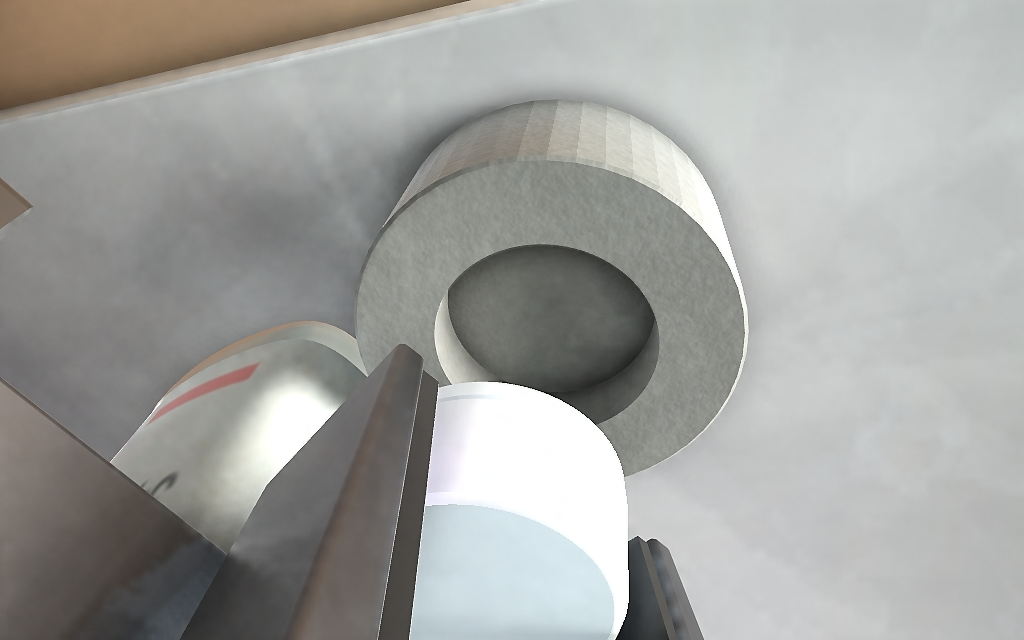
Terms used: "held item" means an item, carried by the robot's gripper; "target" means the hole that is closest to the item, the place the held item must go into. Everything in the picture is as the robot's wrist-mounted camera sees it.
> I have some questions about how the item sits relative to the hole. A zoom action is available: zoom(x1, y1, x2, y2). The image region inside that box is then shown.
zoom(170, 40, 770, 640)
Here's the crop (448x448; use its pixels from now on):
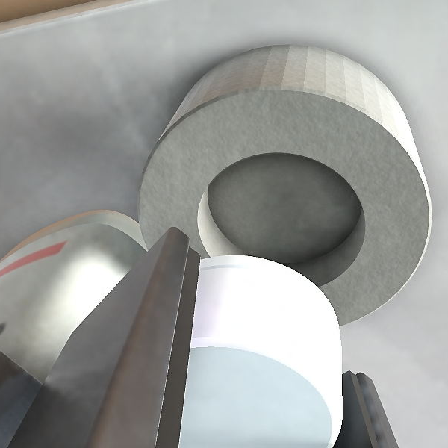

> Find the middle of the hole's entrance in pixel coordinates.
(280, 228)

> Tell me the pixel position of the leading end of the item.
(242, 332)

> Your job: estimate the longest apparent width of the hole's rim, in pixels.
168

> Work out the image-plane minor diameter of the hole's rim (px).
139

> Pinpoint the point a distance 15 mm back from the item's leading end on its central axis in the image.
(231, 394)

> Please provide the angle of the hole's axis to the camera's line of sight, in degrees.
34

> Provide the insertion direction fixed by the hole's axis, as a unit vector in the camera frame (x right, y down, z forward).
[0.11, -0.53, 0.84]

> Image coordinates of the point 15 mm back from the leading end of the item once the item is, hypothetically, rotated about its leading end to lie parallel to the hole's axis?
(231, 394)

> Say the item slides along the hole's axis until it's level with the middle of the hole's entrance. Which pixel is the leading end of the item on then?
(258, 246)

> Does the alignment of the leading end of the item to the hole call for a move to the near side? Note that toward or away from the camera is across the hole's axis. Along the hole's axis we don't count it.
Yes
